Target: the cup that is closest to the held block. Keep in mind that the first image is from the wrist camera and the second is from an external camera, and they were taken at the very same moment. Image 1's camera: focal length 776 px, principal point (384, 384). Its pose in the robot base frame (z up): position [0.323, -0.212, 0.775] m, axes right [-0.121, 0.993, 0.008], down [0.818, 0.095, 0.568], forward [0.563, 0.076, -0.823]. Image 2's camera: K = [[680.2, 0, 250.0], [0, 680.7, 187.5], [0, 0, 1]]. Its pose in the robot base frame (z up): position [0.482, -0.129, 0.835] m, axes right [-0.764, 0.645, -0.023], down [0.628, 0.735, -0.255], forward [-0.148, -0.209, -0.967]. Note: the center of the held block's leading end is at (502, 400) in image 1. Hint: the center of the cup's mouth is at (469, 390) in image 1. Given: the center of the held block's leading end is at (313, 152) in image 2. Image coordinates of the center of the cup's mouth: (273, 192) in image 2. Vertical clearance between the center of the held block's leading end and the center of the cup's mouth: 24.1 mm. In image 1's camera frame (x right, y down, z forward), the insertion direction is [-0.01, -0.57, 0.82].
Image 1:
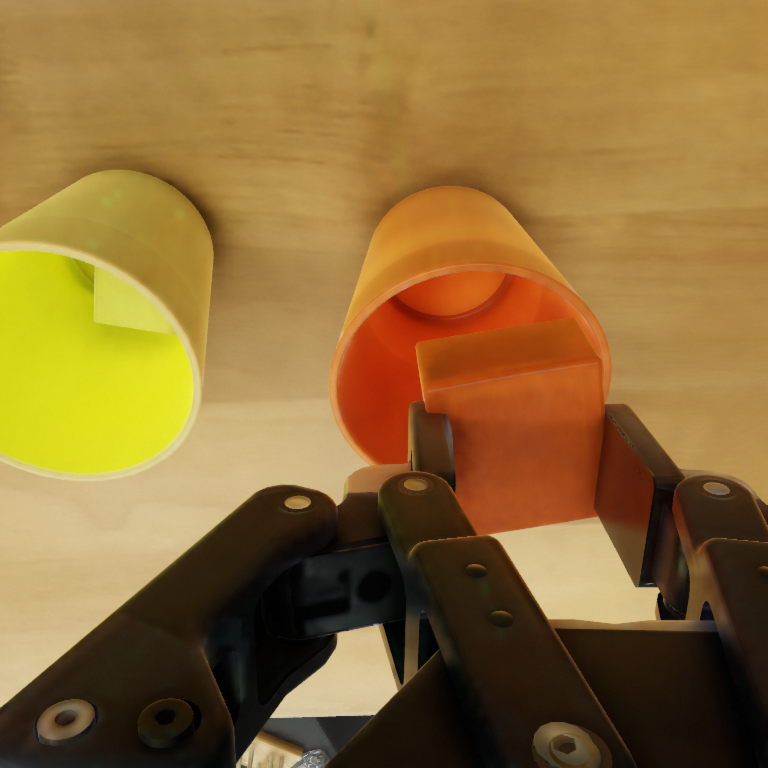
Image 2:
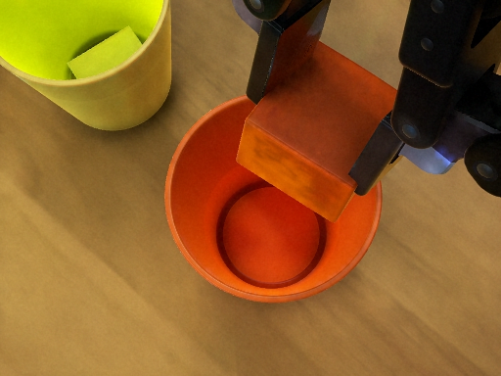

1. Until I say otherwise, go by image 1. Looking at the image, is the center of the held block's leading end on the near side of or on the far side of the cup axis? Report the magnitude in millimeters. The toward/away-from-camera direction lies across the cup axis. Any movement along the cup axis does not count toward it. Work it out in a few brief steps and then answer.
Image 1: leading end at (502, 400), cup at (469, 390)
Image 2: leading end at (313, 152), cup at (273, 192)
Let g be the gap along the axis, d the offset away from image 1's camera, and s the offset to the right in image 1
s ≈ 7.7 mm
In image 1 it looks 3.6 mm out along the axis: 0.58 g + 0.81 d - 0.02 s = 3.6
In image 2 it looks 13.5 mm out along the axis: 0.25 g - 0.86 d - 0.44 s = 13.5
Solving: g = 24.1 mm, d = -12.6 mm
=> 12.6 mm to the near side

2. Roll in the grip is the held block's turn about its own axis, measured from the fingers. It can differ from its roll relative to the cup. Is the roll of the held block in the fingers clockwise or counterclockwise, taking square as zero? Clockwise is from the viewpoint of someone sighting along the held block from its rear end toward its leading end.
Counterclockwise

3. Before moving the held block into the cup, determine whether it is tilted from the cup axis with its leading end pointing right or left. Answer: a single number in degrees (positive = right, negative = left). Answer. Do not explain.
-2

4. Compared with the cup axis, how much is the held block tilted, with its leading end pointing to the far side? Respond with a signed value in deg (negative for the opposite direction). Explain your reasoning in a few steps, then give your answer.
If it were straight, the held block would be seen about 37° from end-on
It's seen about 25° from end-on
Its rear end leans 37 - 25 = 12° to the near side, so its leading end points to the far side
=> 12

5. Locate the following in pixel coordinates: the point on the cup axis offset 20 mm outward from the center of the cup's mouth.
(477, 435)

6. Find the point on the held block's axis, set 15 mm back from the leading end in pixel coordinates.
(512, 426)

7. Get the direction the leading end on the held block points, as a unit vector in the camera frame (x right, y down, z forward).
[0.00, -0.38, 0.93]

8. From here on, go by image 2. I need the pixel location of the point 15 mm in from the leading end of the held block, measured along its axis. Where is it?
(323, 129)

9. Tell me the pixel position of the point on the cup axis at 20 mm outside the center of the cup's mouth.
(273, 177)

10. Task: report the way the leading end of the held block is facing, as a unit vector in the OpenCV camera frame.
[-0.12, 0.41, 0.91]

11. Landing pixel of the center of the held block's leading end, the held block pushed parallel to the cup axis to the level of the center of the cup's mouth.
(309, 173)

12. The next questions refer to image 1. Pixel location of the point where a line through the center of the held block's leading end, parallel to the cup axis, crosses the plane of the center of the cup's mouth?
(490, 346)

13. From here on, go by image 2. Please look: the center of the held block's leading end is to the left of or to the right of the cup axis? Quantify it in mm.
11.7 mm right

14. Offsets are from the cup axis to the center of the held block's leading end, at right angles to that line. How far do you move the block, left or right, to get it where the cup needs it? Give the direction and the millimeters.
11.7 mm left

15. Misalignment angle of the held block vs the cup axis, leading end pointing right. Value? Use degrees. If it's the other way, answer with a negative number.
-7

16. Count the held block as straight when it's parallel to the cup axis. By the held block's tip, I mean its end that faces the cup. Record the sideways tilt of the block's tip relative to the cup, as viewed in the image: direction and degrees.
Left, 7°
